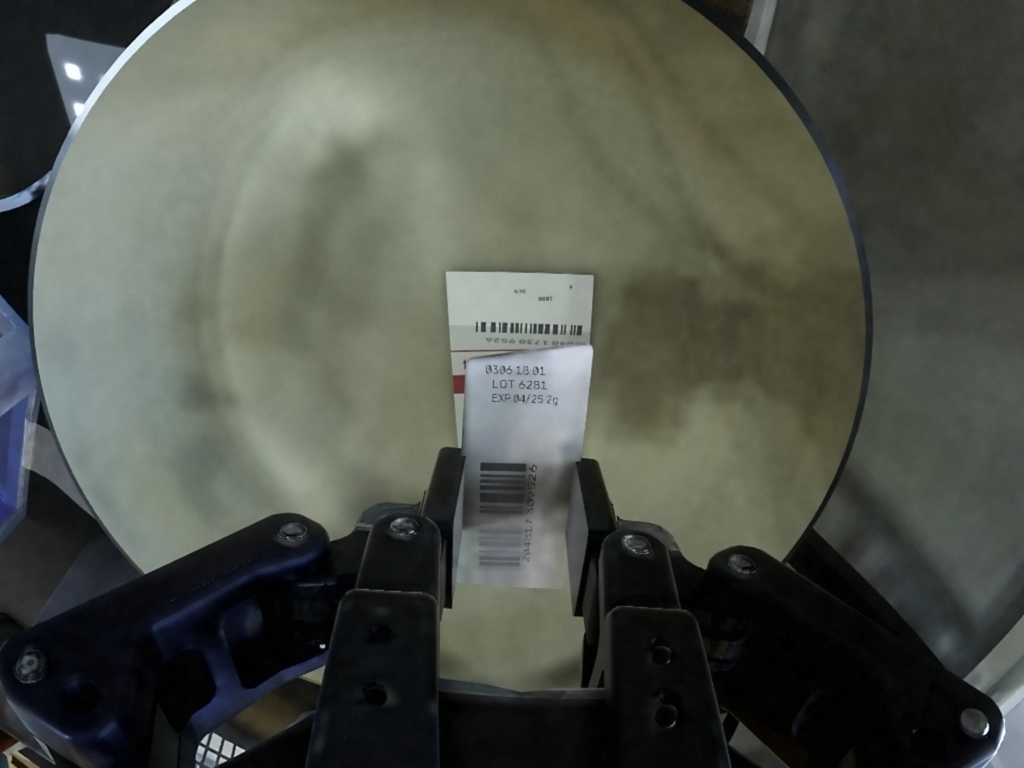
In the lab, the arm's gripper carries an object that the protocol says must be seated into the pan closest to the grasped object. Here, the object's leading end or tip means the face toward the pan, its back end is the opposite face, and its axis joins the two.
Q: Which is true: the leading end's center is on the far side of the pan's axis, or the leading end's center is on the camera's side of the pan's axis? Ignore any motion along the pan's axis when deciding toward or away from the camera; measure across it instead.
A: camera's side
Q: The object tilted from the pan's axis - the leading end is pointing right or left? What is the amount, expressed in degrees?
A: right, 1 degree
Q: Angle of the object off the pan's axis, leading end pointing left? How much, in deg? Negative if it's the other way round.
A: -1
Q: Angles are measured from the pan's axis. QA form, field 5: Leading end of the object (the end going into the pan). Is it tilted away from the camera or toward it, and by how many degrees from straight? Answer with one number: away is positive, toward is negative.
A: 6°
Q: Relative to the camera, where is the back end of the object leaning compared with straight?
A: Toward the camera
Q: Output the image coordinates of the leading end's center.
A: x=516, y=478
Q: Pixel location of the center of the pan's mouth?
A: x=409, y=473
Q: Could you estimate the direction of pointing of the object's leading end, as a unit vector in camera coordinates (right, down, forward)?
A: [-0.02, -0.35, 0.94]
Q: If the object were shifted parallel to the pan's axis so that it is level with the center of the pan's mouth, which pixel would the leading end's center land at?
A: x=515, y=461
